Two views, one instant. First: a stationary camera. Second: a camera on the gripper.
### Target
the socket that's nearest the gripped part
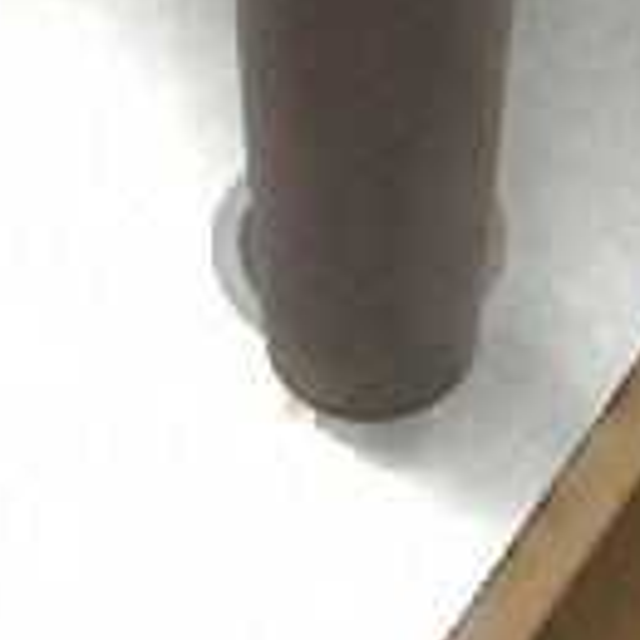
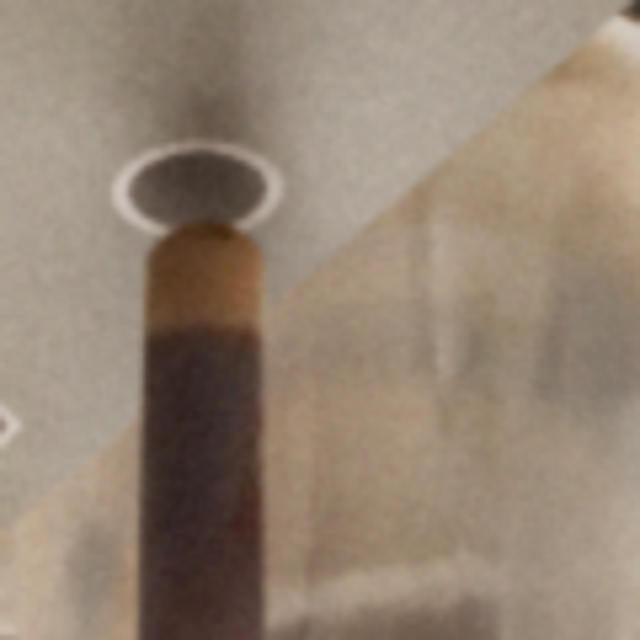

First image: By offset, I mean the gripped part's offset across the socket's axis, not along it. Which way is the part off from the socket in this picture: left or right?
right

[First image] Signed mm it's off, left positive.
-0.8 mm

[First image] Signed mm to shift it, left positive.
0.8 mm

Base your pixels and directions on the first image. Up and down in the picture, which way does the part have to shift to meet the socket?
Up

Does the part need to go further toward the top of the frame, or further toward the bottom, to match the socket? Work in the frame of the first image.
Further toward the top

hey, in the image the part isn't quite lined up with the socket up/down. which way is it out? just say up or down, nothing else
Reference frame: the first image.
down

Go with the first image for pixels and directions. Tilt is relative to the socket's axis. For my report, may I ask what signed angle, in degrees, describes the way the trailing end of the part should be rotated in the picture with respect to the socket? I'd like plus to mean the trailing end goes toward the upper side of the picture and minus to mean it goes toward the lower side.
-3°

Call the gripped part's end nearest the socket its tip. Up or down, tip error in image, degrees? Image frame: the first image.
Down 3°
